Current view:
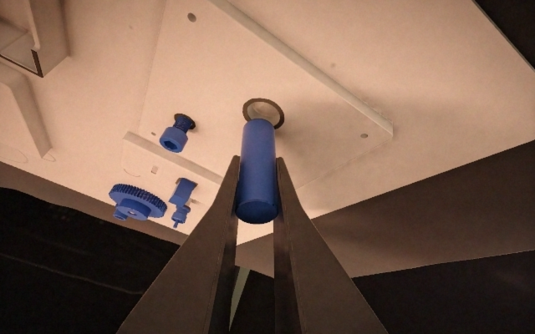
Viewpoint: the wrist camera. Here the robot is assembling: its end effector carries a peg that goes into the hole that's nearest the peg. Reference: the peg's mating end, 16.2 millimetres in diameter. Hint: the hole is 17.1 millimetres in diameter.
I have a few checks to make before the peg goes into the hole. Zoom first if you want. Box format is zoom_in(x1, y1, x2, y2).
zoom_in(170, 70, 330, 230)
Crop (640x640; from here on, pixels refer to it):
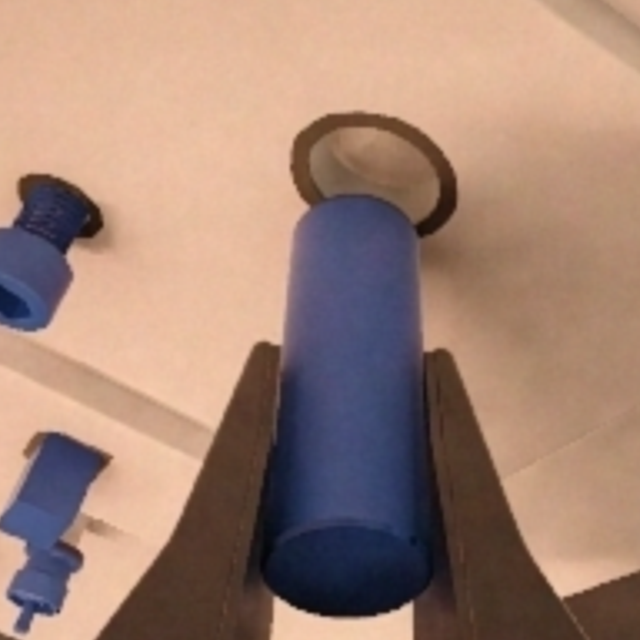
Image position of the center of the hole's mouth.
[372, 180]
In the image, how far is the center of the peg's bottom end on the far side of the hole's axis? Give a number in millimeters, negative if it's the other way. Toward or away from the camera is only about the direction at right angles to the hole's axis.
5.7
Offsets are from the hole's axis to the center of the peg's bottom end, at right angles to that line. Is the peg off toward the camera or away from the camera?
away from the camera
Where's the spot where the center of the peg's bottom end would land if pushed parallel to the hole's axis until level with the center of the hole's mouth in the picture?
[366, 210]
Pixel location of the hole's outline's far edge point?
[358, 224]
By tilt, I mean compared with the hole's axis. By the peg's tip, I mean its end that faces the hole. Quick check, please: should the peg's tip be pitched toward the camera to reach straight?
Yes
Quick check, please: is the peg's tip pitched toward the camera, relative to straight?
No
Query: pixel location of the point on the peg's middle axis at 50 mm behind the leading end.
[348, 576]
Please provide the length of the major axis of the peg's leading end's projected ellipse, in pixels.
127 px
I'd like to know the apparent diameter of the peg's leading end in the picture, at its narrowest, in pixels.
102 px
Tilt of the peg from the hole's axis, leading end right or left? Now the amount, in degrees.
left, 11 degrees
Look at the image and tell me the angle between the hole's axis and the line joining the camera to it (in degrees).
46 degrees
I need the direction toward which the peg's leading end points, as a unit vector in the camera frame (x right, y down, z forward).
[-0.01, -0.72, 0.70]
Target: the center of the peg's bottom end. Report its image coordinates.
[355, 244]
